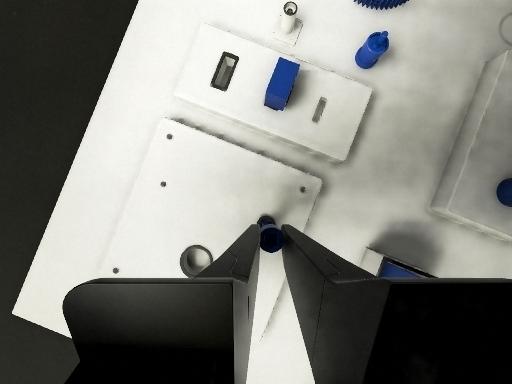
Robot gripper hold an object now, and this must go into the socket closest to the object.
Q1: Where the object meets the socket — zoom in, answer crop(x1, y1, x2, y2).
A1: crop(220, 190, 320, 290)
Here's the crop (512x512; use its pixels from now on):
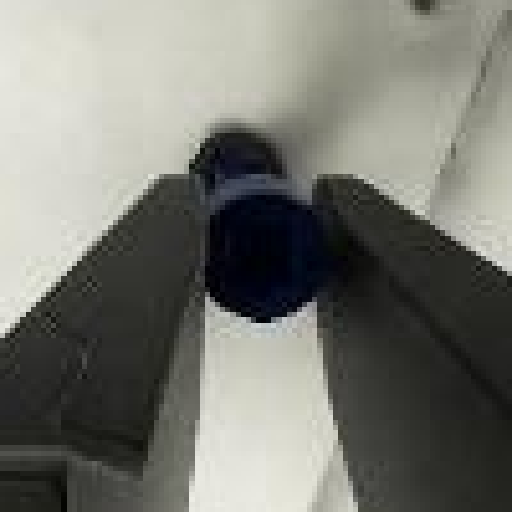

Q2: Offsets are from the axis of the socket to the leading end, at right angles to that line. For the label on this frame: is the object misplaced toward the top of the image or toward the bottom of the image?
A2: Bottom

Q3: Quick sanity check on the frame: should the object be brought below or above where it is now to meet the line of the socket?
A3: Above

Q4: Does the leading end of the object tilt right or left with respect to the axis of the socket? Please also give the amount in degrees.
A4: left, 1 degree

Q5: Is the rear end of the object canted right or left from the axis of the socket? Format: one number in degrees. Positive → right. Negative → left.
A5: +1
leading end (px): (243, 189)
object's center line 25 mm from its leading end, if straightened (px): (255, 228)

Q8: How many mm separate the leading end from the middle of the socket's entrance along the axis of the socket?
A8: Can't tell exactly from nearly end-on: about 0 to 8 mm. A look from the side would help.
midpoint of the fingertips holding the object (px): (242, 224)
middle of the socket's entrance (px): (236, 180)
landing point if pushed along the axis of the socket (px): (243, 187)
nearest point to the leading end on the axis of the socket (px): (236, 181)

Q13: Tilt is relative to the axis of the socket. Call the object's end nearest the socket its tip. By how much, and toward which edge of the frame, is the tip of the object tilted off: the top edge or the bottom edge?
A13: 4° toward the top edge

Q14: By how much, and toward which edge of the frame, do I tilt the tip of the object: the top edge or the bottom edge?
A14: 4° toward the bottom edge
